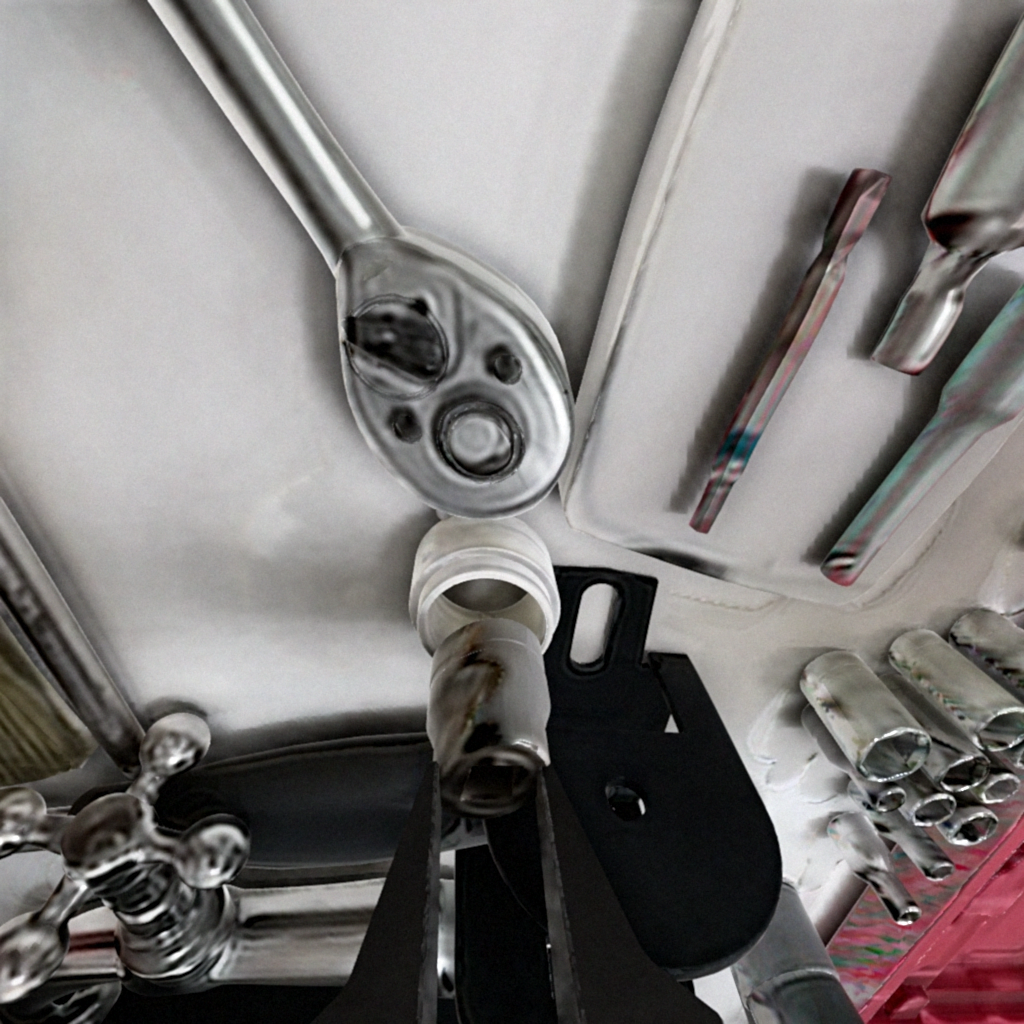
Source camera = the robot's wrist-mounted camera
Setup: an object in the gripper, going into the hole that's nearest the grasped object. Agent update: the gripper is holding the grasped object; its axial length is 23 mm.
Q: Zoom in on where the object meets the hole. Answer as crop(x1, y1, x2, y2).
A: crop(300, 500, 600, 800)
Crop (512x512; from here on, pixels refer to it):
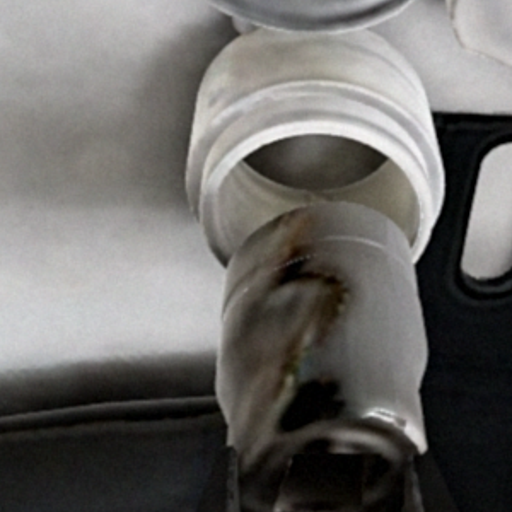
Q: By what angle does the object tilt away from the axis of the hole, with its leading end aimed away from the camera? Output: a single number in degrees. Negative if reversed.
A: -4.0
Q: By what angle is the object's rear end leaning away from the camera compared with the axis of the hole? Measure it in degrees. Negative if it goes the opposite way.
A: 4.0
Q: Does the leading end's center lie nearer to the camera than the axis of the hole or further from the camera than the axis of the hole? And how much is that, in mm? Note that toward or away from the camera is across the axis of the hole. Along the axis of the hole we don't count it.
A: 5 mm further
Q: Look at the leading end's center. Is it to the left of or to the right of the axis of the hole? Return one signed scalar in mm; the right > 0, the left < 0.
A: 0
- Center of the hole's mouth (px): [316, 219]
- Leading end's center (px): [315, 272]
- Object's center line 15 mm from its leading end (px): [321, 395]
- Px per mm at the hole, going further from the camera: 7.9
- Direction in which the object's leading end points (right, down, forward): [-0.08, -0.49, 0.87]
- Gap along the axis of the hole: 3 mm
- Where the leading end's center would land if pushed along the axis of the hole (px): [314, 255]
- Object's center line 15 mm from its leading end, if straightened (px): [322, 386]
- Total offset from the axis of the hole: 5 mm
